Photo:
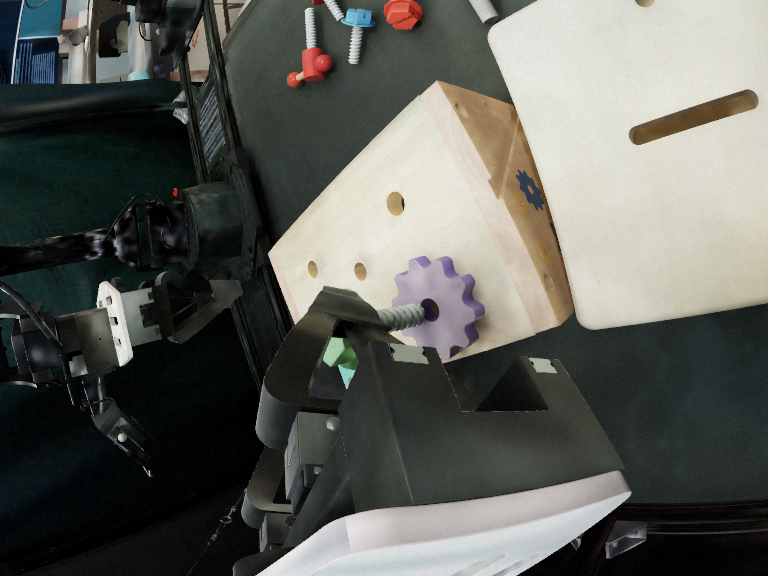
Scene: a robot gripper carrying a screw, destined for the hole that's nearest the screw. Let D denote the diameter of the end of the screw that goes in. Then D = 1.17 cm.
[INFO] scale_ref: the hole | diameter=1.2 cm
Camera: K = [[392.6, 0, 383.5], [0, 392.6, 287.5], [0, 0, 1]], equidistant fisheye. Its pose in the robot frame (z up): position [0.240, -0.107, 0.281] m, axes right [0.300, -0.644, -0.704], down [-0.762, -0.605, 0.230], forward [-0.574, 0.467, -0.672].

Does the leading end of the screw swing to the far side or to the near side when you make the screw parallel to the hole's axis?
near side
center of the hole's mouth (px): (429, 310)
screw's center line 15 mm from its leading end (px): (397, 318)
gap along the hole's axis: 1.3 mm
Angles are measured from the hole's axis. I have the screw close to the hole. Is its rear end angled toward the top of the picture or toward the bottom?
Top
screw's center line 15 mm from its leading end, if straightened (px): (397, 323)
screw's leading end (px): (417, 314)
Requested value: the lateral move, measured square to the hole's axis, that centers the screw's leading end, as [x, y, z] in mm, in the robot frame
[6.1, -4.2, 0.0]
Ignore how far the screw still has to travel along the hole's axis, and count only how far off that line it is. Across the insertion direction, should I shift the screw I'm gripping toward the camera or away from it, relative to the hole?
I should shift it toward the camera.
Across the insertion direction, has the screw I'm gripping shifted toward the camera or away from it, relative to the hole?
It has shifted away from the camera.
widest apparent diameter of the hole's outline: 24 px
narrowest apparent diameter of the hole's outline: 18 px
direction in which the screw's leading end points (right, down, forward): [0.72, -0.09, 0.69]
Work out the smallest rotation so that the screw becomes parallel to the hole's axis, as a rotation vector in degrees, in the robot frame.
[5, -6, 0]
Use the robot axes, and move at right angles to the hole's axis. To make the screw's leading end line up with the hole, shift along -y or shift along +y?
-y
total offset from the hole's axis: 7.4 mm
